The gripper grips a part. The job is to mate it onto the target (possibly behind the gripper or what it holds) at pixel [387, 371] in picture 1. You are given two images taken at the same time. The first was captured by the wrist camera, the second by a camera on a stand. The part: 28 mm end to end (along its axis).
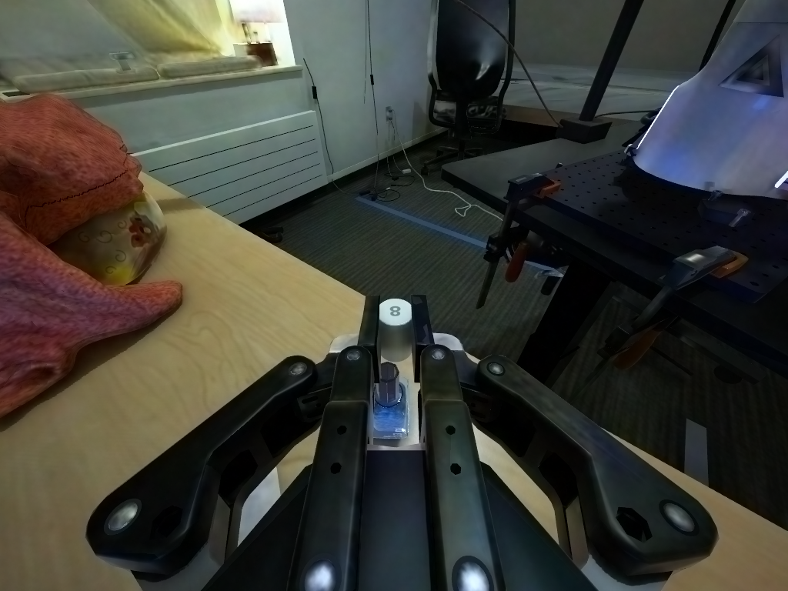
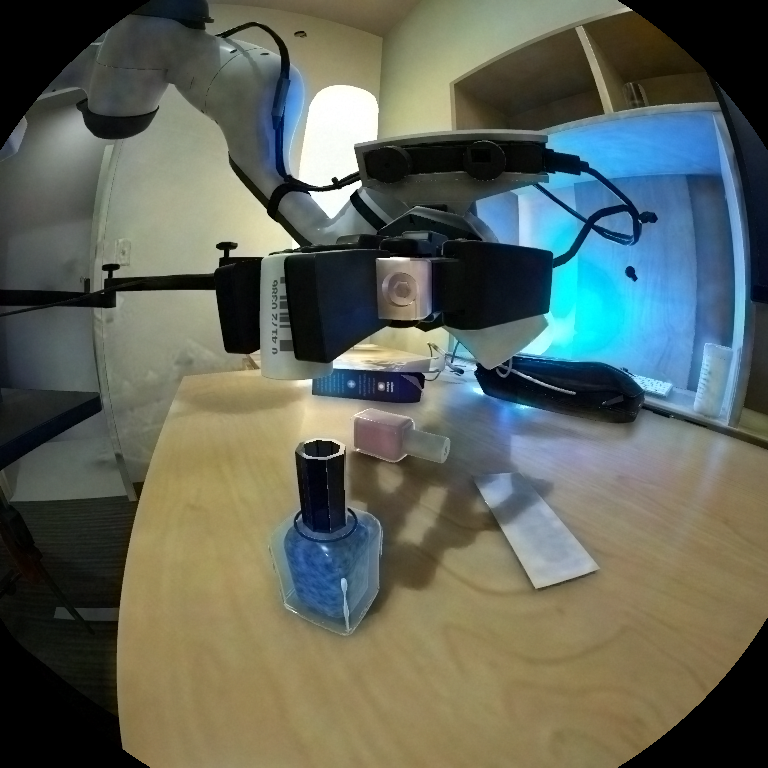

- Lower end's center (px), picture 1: (395,347)
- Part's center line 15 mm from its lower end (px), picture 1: (395,328)
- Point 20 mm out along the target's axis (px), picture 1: (386,351)
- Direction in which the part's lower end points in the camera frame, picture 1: [0.01, 0.72, 0.69]
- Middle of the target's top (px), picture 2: (320,448)
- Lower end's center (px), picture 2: (297,372)
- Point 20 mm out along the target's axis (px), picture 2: (318,373)
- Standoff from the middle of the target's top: 20.1 mm
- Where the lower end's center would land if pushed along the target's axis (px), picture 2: (300,447)
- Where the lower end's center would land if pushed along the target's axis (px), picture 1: (395,368)

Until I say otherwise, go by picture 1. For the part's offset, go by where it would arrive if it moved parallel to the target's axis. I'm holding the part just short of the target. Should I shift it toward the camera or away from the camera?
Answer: I should shift it toward the camera.

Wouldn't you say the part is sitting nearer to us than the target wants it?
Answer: No

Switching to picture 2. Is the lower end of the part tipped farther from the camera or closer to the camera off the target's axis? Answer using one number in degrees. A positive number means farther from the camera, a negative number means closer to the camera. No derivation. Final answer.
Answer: 1
